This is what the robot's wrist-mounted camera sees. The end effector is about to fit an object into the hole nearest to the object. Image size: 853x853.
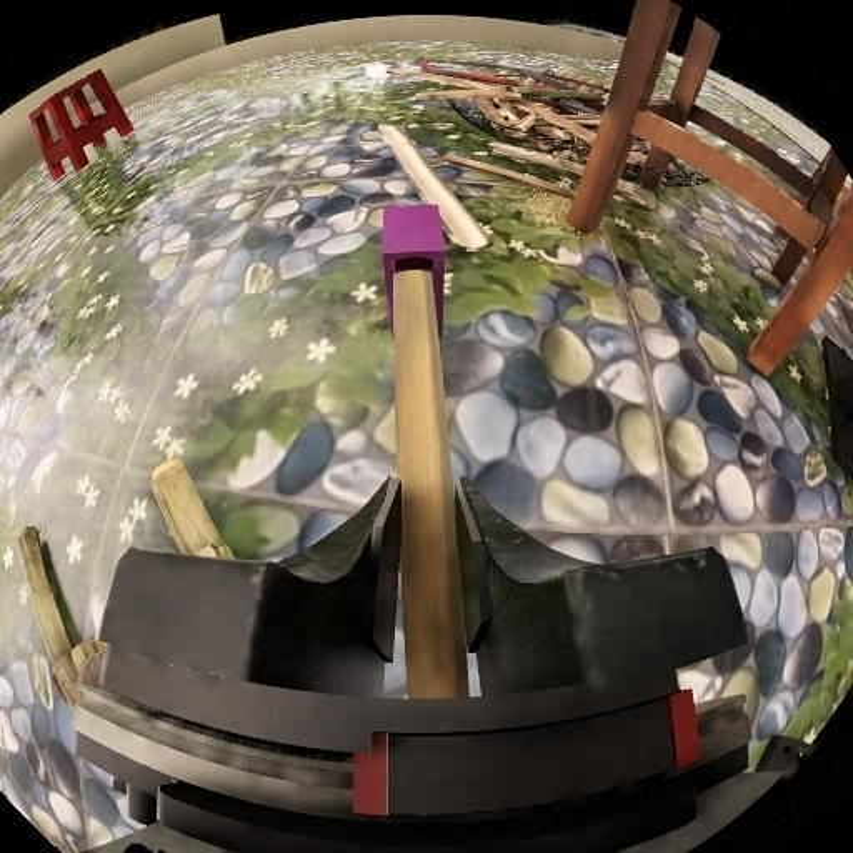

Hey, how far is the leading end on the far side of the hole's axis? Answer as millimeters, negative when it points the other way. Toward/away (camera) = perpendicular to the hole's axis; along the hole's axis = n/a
-3.8
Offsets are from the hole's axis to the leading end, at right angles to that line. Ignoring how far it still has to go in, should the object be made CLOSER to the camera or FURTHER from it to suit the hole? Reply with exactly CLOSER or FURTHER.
FURTHER
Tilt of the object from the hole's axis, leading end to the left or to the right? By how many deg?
0 deg
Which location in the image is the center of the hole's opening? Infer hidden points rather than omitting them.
(413, 262)
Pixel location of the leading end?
(412, 274)
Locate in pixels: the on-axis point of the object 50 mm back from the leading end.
(416, 340)
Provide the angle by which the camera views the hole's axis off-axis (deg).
39 deg
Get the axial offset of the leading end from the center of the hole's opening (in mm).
15.7 mm
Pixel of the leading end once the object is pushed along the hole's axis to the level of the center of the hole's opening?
(411, 258)
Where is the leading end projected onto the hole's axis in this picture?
(414, 279)
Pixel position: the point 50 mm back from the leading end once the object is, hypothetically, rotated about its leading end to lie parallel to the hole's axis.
(415, 340)
